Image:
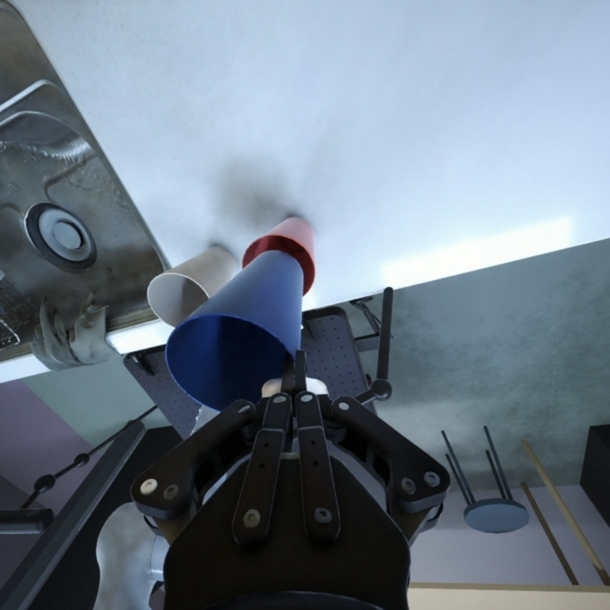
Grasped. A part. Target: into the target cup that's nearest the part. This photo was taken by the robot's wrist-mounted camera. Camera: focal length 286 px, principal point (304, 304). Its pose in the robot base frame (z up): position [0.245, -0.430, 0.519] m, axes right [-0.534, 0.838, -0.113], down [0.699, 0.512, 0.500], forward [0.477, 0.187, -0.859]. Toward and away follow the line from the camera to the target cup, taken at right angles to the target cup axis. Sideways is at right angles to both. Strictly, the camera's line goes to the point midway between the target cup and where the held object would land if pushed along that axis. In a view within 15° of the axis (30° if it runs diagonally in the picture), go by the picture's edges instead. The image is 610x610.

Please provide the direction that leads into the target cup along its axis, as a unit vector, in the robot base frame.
[0.00, 0.00, -1.00]
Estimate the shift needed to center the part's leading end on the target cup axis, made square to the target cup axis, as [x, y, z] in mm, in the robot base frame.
[8.2, 0.2, 0.0]
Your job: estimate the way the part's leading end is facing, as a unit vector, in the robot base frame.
[-0.01, 0.00, -1.00]
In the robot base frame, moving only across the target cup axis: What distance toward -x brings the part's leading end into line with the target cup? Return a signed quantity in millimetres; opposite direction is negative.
-8
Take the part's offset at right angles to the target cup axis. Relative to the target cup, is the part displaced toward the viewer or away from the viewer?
Toward the viewer
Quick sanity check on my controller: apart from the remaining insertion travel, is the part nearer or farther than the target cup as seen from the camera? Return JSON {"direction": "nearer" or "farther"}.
{"direction": "nearer"}
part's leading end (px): (277, 274)
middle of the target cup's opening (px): (278, 271)
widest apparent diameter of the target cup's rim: 73 px
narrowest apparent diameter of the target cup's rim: 65 px
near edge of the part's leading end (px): (287, 253)
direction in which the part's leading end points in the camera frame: [0.12, -0.51, 0.85]
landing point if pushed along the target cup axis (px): (281, 266)
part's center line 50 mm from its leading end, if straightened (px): (267, 295)
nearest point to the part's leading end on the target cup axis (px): (273, 280)
